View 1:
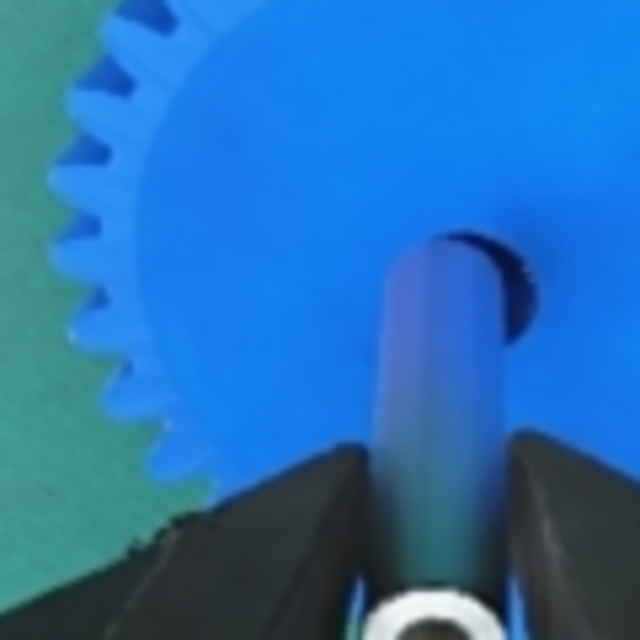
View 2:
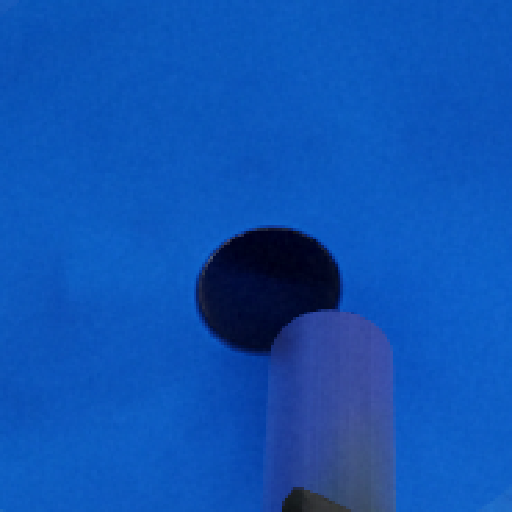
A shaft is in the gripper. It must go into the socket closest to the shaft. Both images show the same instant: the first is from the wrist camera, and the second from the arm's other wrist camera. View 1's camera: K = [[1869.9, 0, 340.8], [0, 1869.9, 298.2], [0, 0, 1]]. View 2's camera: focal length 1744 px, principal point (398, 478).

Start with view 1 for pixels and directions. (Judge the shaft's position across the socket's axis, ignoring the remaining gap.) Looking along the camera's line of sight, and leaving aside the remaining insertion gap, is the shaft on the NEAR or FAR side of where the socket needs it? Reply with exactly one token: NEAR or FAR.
NEAR

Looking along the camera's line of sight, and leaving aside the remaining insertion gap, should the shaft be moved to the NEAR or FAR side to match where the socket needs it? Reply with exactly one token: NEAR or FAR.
FAR

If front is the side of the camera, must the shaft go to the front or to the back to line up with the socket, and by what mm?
To the back, 4.8 mm.

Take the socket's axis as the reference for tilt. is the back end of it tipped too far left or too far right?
right

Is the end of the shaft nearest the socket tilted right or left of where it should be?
left

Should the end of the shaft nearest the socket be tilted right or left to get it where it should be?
right

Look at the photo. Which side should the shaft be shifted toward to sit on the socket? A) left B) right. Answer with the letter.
B

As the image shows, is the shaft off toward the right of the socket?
No
